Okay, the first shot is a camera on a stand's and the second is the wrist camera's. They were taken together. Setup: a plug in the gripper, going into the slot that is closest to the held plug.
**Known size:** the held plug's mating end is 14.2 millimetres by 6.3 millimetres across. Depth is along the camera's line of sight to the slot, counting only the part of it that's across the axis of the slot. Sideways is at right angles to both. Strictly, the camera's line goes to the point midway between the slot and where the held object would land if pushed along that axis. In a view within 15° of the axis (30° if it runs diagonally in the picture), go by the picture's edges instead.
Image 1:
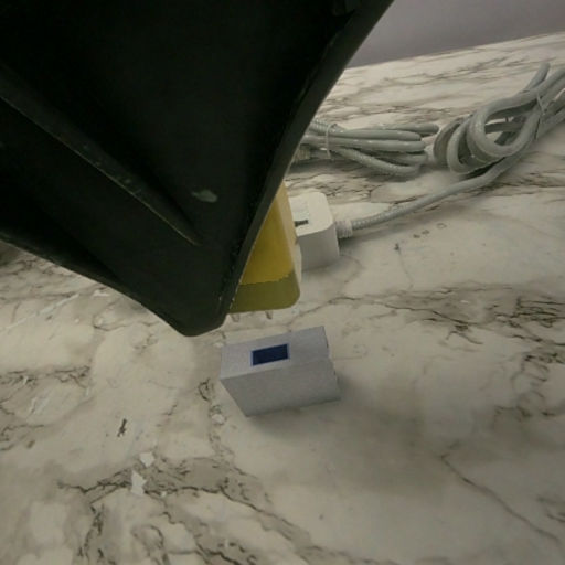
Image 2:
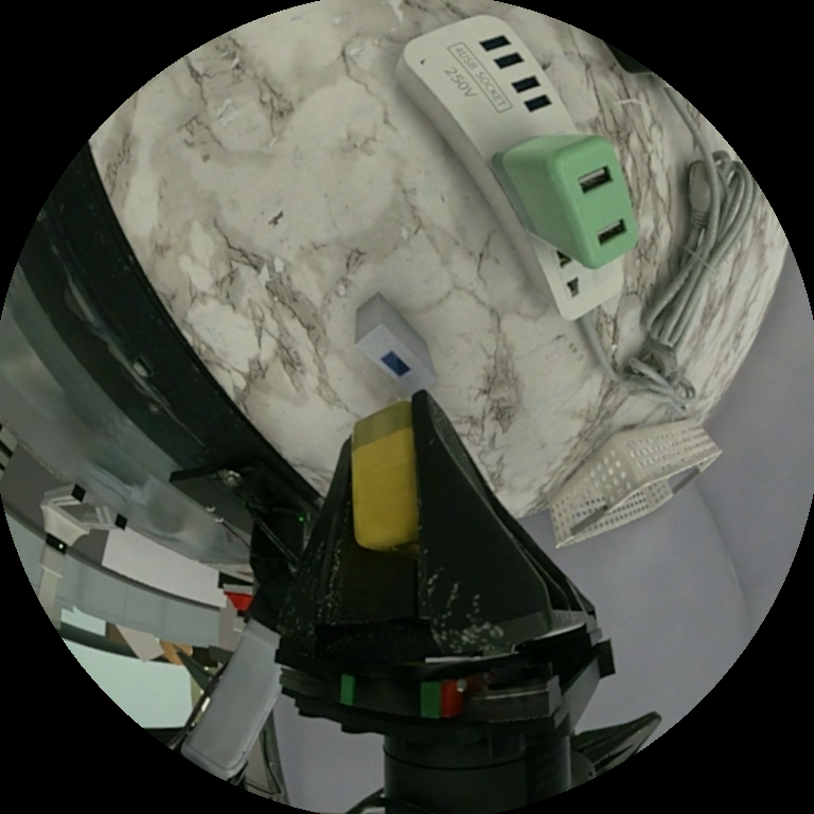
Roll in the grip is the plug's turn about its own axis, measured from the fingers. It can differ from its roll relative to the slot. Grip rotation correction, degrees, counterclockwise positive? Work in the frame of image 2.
+9°

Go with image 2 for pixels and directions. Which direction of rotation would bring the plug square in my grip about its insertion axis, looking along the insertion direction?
Counterclockwise

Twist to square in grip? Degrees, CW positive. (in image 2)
-9°

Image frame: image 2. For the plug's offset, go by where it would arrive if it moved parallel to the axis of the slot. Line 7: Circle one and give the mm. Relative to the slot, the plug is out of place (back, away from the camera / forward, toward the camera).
Back, away from the camera, 1.9 mm

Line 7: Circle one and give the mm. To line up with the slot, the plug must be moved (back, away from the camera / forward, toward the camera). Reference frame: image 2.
Forward, toward the camera, 1.9 mm

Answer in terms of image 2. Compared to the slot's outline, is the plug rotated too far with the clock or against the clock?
with

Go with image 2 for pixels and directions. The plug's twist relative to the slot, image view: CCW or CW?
CW

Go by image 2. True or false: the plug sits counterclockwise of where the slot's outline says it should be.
False.
